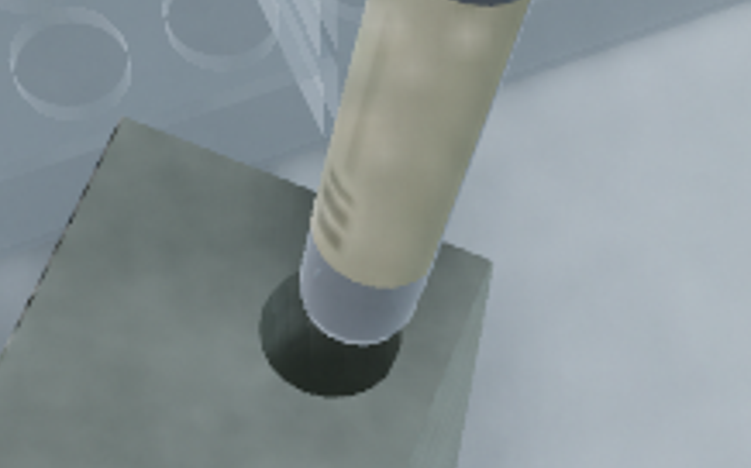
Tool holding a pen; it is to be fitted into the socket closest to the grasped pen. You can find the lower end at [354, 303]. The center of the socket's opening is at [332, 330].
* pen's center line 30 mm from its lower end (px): [426, 76]
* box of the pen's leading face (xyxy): [299, 256, 408, 351]
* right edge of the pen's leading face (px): [408, 309]
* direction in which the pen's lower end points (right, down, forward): [-0.29, 0.37, 0.88]
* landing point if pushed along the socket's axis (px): [353, 314]
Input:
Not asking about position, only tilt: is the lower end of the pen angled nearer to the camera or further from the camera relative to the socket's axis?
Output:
nearer
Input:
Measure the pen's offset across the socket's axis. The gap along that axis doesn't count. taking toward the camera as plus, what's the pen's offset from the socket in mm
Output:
-1 mm
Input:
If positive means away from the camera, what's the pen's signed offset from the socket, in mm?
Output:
+1 mm
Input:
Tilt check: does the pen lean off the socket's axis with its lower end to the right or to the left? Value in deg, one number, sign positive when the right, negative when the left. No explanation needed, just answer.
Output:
-9
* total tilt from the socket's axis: 11 degrees
